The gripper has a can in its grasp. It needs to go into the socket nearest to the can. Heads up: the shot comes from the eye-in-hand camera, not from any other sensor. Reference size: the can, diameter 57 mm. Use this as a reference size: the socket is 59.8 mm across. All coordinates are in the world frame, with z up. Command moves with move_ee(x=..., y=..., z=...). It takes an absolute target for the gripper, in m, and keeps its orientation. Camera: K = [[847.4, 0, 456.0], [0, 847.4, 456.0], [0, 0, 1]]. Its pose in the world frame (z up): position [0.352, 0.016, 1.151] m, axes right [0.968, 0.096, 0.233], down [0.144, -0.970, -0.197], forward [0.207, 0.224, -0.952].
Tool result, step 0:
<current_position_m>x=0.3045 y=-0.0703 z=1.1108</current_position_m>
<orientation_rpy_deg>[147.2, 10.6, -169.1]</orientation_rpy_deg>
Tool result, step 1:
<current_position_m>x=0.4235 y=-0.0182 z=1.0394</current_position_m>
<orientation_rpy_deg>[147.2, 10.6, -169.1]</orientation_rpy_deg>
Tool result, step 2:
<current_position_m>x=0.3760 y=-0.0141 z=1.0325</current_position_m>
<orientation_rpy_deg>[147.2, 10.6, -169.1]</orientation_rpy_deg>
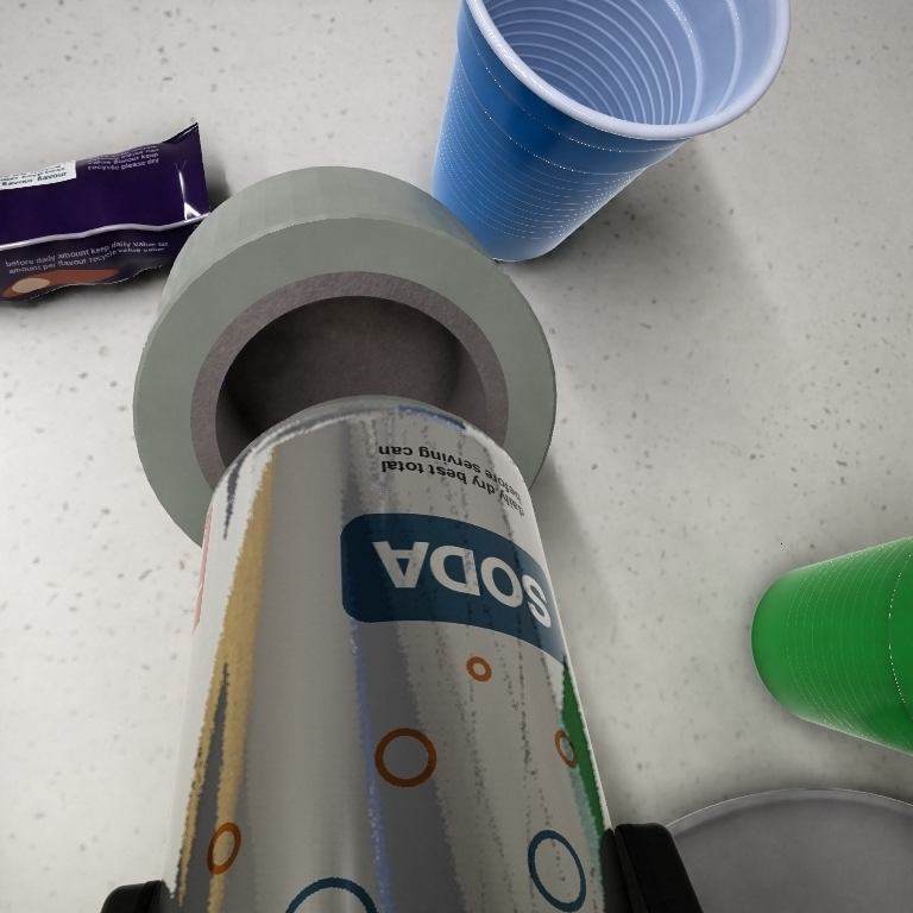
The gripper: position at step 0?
x=0.3045 y=-0.0703 z=1.1108
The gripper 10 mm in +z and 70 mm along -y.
move_ee(x=0.3760, y=-0.0841, z=1.0425)
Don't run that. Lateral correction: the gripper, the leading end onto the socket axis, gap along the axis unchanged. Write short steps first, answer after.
Now at x=0.3760 y=-0.0141 z=1.0325
Move by x=0.0008 y=-0.0027 z=-0.0023
x: 0.3760 + 0.0008 = 0.3768
y: -0.0141 - 0.0027 = -0.0168
z: 1.0325 - 0.0023 = 1.0302
Answer: move_ee(x=0.3768, y=-0.0168, z=1.0302)
